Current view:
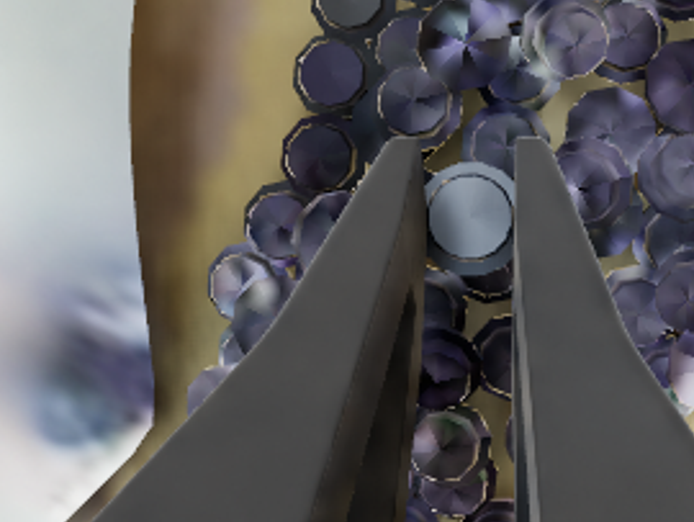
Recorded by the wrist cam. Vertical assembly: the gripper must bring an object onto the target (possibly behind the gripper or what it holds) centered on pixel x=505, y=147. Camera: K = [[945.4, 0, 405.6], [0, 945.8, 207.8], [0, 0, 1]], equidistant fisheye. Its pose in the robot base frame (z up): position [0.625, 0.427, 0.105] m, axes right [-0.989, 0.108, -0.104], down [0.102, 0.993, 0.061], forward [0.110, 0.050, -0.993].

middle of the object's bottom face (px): (471, 219)
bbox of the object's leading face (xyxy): [415, 164, 527, 275]
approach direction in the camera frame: [0.10, -0.06, 0.99]
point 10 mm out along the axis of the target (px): (506, 146)
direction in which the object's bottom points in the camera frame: [0.10, 0.07, 0.99]
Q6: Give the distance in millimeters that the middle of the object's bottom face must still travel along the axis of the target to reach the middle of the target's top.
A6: Unclear from nearly end-on: roughly 10 to 24 mm. A side view would settle it.
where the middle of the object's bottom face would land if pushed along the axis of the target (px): (476, 208)
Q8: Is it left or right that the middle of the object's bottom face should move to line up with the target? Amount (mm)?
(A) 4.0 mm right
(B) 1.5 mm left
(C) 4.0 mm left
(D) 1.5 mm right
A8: A
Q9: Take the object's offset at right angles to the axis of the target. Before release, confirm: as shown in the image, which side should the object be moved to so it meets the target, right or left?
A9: Right
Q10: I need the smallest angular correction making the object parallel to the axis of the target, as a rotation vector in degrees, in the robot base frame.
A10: [-7, 1, 0]
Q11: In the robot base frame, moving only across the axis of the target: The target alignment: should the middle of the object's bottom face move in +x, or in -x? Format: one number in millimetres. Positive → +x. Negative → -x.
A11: -4.9
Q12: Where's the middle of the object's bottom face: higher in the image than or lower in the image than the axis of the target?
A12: lower
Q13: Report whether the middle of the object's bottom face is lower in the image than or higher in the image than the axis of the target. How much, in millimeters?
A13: lower, 8.5 mm
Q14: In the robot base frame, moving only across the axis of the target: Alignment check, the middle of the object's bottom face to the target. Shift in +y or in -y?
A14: -y
